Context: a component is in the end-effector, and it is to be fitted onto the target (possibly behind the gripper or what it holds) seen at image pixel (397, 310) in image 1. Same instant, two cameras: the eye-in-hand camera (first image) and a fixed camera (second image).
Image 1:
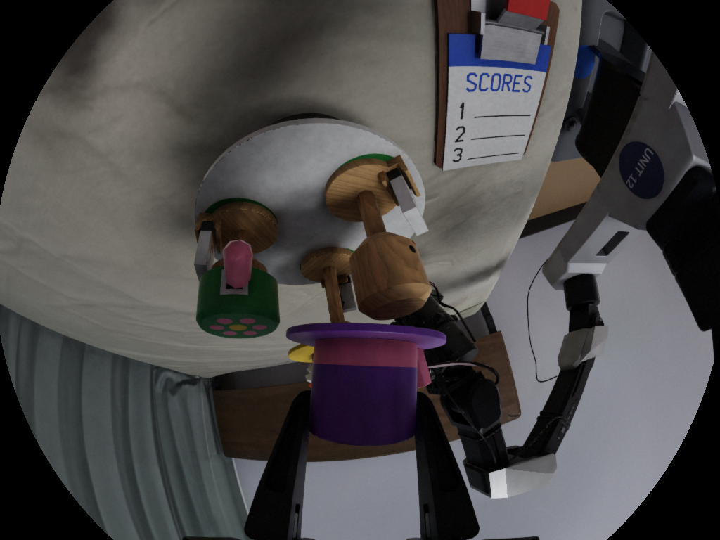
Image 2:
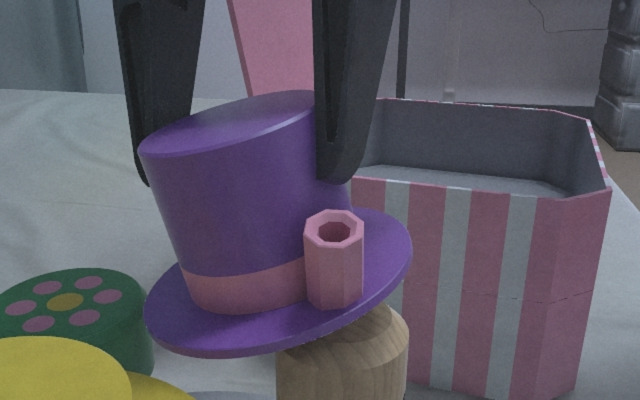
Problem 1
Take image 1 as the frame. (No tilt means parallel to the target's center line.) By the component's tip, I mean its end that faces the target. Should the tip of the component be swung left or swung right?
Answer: It should be swung left.
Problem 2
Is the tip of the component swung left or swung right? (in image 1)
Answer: It's swung right.
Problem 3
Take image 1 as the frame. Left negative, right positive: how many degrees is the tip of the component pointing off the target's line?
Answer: 14°
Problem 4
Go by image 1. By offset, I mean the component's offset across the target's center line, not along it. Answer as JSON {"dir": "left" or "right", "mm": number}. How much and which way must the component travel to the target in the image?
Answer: {"dir": "right", "mm": 18.3}
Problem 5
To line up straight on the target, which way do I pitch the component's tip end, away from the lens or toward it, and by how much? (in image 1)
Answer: Away from the lens, 3°
